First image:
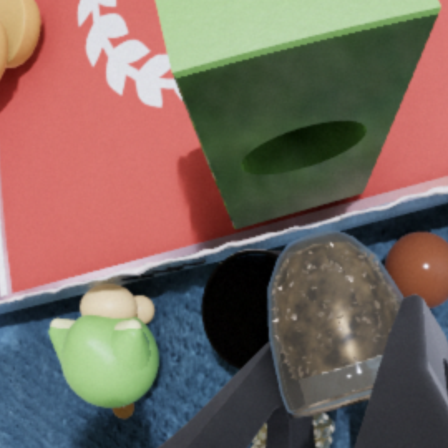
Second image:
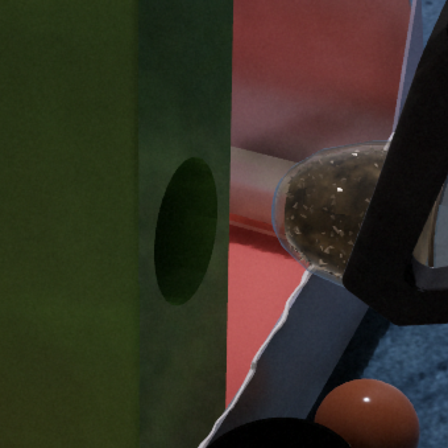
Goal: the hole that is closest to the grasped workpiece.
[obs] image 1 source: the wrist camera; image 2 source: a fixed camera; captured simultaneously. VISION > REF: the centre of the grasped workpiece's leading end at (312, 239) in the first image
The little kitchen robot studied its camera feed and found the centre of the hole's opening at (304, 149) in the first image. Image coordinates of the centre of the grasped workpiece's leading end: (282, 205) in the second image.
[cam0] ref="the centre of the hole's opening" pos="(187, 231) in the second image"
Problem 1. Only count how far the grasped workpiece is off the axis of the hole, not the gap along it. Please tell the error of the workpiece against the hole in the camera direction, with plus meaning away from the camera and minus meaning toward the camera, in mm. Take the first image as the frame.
-10.4 mm
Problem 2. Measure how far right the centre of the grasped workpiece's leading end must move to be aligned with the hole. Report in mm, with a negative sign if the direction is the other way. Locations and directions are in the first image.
4.2
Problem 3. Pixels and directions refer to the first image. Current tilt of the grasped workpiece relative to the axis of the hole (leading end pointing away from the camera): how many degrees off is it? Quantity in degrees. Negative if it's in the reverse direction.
1
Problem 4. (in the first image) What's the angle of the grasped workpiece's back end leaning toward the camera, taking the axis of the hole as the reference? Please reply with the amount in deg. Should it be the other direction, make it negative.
1
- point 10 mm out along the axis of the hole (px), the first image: (316, 188)
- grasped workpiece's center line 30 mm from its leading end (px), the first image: (354, 375)
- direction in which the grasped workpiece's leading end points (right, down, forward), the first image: [-0.29, -0.93, 0.22]
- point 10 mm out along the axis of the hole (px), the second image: (232, 238)
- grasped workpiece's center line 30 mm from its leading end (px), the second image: (430, 224)
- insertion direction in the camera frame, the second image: [-0.93, -0.14, 0.34]
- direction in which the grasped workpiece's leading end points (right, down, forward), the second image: [-0.93, -0.13, 0.35]
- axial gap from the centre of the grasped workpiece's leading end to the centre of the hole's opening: 22.7 mm
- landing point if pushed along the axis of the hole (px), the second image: (176, 190)
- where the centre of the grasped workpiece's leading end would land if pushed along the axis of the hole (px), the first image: (282, 141)
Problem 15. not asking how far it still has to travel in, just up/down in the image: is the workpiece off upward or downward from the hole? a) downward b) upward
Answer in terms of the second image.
b
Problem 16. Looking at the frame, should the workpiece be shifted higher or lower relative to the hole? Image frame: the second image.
Lower
